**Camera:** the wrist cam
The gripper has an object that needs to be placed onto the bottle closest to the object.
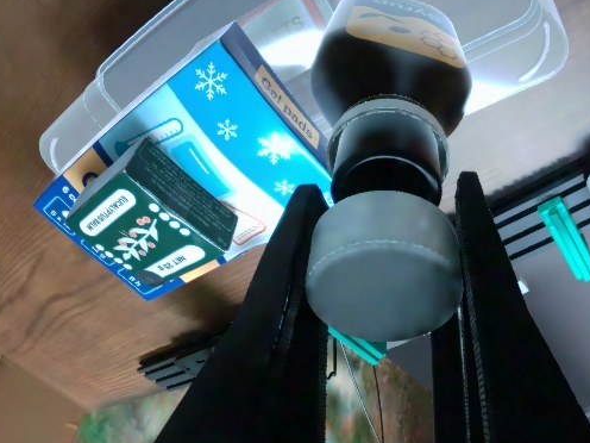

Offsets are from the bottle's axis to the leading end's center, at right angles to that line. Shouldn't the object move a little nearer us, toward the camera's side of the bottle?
Yes
